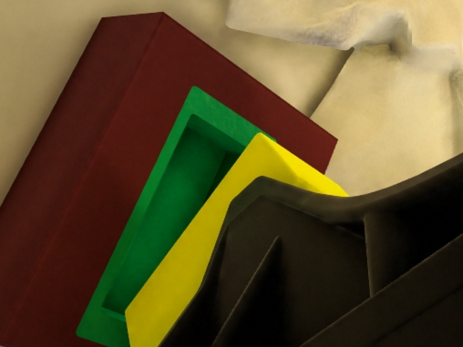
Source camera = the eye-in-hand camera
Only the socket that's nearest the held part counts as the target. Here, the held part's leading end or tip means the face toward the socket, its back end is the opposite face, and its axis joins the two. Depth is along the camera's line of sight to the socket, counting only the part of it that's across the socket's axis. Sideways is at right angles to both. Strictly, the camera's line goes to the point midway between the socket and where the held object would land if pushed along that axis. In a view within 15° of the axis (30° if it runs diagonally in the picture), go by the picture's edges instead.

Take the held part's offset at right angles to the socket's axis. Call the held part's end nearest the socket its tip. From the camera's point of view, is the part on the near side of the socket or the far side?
The near side.

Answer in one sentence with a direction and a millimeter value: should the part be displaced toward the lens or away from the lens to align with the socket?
It should be displaced 1.2 mm away from the lens.

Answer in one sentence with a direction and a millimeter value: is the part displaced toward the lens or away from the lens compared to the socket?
It is displaced 1.2 mm toward the lens.

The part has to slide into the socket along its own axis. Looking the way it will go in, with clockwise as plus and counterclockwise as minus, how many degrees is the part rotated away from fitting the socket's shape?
+2°

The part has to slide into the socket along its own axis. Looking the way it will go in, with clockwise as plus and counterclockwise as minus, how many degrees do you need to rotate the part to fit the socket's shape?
-2°

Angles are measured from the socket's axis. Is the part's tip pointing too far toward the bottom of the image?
No

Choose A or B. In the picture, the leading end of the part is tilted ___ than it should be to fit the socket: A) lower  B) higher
B

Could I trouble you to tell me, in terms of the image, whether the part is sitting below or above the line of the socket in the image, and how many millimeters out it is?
Below, 1.0 mm

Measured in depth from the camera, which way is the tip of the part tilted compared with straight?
Away from the camera

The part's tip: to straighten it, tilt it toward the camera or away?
Toward, by 17°.
